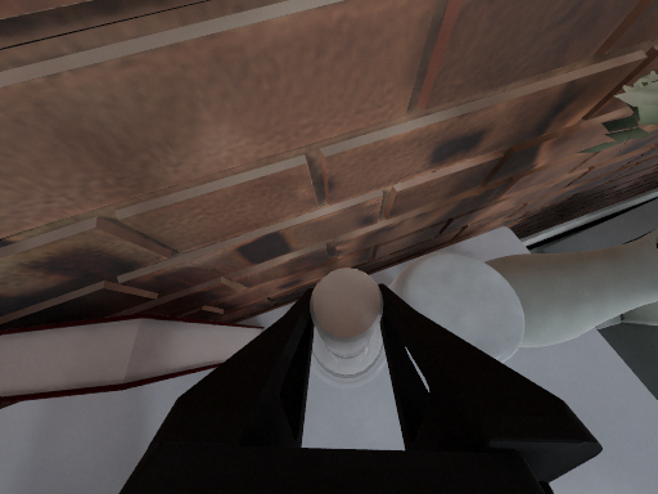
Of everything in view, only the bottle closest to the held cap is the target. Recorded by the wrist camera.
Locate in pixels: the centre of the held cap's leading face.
(345, 316)
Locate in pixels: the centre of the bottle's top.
(345, 328)
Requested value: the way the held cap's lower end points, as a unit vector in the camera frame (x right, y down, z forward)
[0.06, 0.56, 0.82]
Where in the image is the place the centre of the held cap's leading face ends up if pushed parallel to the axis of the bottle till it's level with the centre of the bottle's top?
(345, 318)
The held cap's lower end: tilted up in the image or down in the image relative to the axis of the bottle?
down
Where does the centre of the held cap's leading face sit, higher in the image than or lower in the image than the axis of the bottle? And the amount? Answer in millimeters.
higher, 6.0 mm
